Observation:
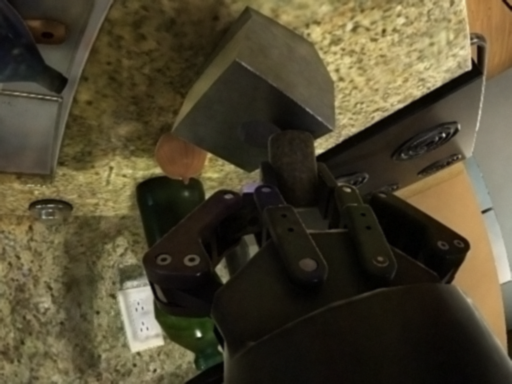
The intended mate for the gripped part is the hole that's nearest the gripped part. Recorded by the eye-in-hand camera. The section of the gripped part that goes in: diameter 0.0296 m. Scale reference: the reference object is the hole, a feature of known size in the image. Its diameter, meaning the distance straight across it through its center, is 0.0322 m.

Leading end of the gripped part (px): [290, 136]
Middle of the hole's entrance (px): [260, 135]
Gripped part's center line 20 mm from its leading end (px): [292, 165]
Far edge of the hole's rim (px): [259, 148]
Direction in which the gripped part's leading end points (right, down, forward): [-0.04, -0.99, 0.15]
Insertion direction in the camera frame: [0.16, -0.90, 0.41]
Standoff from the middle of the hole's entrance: 4.2 mm
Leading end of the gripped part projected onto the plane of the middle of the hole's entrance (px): [291, 131]
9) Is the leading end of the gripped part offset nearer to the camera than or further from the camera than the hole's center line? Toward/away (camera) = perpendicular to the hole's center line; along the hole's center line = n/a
Nearer
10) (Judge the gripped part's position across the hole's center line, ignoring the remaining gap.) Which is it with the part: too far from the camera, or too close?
Too close to the camera, 10.1 mm.
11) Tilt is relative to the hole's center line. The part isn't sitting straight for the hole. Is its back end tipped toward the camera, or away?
Away
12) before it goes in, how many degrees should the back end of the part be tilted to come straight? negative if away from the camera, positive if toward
+16°
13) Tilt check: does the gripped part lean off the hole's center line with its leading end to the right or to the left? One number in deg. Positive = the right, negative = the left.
-12
